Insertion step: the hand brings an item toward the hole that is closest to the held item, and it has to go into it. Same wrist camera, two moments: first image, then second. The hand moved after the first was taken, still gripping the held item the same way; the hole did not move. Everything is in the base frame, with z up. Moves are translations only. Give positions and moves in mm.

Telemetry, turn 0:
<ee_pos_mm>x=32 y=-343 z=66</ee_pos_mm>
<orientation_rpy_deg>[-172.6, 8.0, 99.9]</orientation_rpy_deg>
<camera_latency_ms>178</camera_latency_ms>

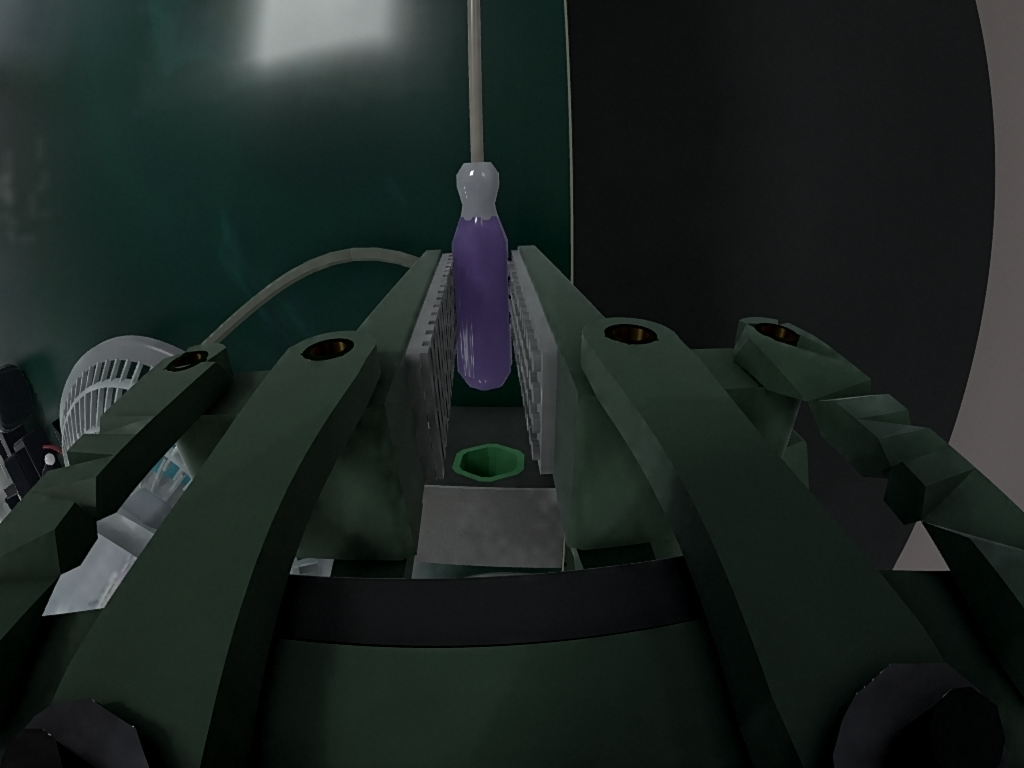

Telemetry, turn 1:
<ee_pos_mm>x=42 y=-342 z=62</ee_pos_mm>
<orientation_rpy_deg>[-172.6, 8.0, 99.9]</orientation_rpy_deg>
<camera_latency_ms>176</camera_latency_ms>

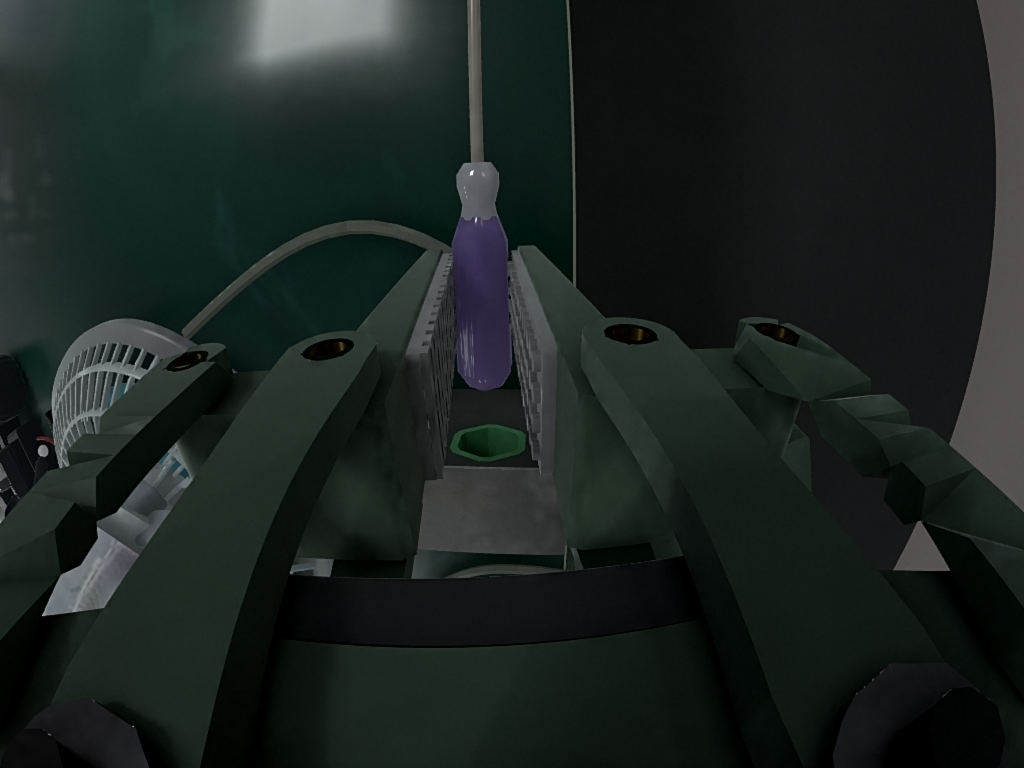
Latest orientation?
[-172.6, 8.0, 99.9]
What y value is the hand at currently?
-342
